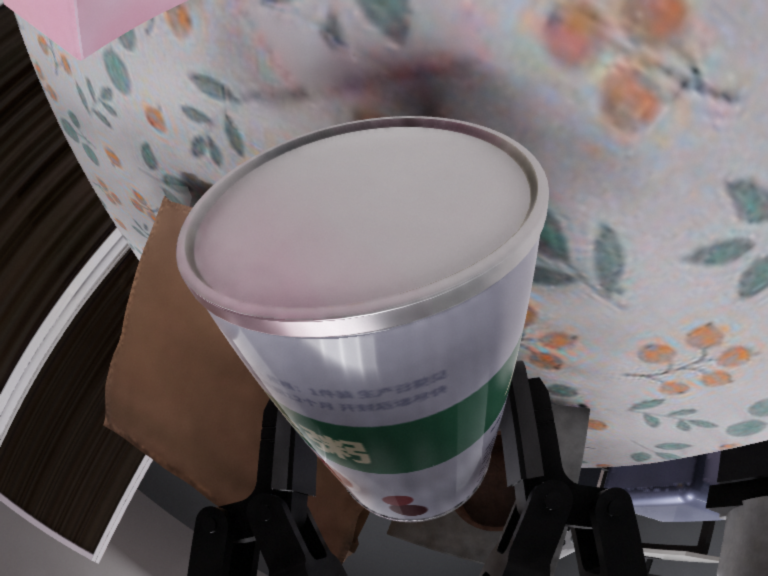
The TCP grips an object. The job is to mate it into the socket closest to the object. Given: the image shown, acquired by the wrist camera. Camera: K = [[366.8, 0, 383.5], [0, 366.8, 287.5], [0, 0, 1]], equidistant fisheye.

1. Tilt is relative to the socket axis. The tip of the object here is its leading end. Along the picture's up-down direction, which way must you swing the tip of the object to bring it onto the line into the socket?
Upward

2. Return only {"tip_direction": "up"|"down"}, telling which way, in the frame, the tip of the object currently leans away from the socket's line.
{"tip_direction": "down"}

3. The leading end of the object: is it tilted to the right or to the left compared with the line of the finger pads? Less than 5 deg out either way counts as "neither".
neither

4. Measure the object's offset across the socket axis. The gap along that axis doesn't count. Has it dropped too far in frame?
Yes

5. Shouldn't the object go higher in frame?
Yes

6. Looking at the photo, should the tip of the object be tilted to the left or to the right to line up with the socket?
To the right.

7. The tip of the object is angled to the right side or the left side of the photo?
It is angled to the left side.

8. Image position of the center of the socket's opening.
(498, 479)

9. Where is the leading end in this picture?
(412, 447)

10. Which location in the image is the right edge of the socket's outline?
(546, 470)

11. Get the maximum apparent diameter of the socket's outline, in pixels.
98

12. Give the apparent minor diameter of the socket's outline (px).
90

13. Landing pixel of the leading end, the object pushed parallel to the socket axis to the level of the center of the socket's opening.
(463, 492)

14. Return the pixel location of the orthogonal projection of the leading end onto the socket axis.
(473, 426)

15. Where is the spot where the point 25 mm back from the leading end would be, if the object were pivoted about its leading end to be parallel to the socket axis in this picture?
(392, 428)

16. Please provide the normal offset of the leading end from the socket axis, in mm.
26.2
